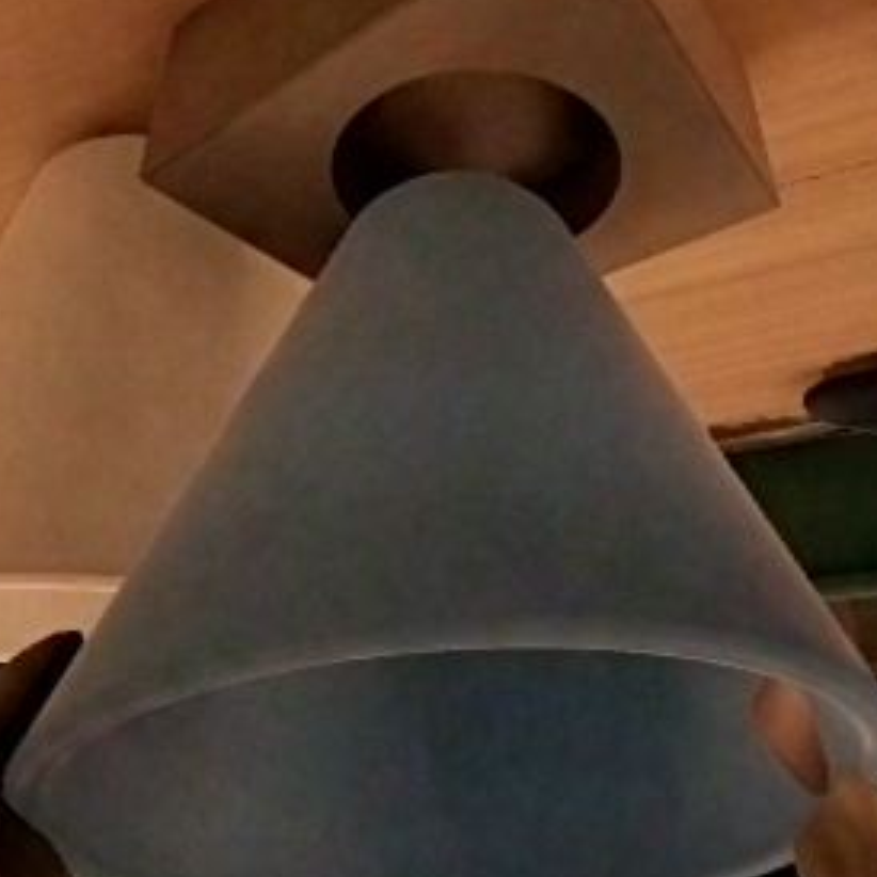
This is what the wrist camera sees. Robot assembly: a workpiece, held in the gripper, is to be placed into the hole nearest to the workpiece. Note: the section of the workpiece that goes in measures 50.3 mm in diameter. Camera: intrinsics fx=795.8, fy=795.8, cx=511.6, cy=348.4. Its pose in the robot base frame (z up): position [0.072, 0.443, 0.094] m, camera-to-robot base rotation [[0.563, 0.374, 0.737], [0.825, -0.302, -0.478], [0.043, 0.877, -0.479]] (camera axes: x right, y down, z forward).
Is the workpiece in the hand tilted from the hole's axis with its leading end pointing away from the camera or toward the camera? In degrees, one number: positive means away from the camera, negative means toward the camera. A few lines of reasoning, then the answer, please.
If it were straight, the workpiece would be seen about 55° from end-on
It's seen about 37° from end-on
Its tail end leans 55 - 37 = 18° toward the camera, so its leading end points away from the camera
Final answer: 18
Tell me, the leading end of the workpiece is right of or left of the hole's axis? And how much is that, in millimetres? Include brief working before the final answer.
Leading end at (459, 267), hole at (478, 182)
Gap along the axis ≈ 10.2 mm
Pushed straight in, it lands at (458, 222)
Its miss has a component of 20.1 px left
Scale that way ≈ 5.46 px/mm
Offset = 20.1 / 5.46 = 3.7 mm
Final answer: 3.7 mm left
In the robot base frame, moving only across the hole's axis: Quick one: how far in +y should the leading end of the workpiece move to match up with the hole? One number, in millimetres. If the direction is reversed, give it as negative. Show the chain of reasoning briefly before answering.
Move right ≈ 3.7 mm, along [0.59, 0.81, 0.00]
Move away from the camera ≈ -11.5 mm, along [0.81, -0.59, 0.00]
y: 3.7 × 0.81 + -11.5 × -0.59 = 9.8 mm
Final answer: 9.8
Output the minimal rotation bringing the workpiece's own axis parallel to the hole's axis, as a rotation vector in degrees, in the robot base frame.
[11, 14, 0]
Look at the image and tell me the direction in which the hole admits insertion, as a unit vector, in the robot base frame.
[0.00, 0.00, -1.00]
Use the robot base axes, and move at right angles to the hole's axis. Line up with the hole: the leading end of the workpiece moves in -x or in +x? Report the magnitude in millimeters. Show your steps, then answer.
Move right ≈ 3.7 mm, along [0.59, 0.81, 0.00]
Move away from the camera ≈ -11.5 mm, along [0.81, -0.59, 0.00]
x: 3.7 × 0.59 + -11.5 × 0.81 = -7.1 mm
Final answer: 7.1 mm -x
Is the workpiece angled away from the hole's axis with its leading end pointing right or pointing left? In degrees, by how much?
1° left
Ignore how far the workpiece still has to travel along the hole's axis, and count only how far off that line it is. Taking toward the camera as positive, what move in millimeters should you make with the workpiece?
11.5 mm
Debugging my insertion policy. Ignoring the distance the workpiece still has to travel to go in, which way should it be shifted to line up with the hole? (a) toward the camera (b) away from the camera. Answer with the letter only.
a
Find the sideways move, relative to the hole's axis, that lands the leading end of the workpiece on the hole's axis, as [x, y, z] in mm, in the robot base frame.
[-7.1, 9.8, 0.0]
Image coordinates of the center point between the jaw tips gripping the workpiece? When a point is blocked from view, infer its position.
(466, 662)
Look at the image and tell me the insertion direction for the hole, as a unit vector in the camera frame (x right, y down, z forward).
[-0.04, -0.88, 0.48]
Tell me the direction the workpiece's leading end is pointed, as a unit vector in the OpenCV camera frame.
[-0.06, -0.69, 0.73]
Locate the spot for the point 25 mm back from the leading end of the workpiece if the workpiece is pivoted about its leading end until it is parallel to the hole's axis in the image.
(461, 389)
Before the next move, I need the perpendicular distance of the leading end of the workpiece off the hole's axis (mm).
12.1
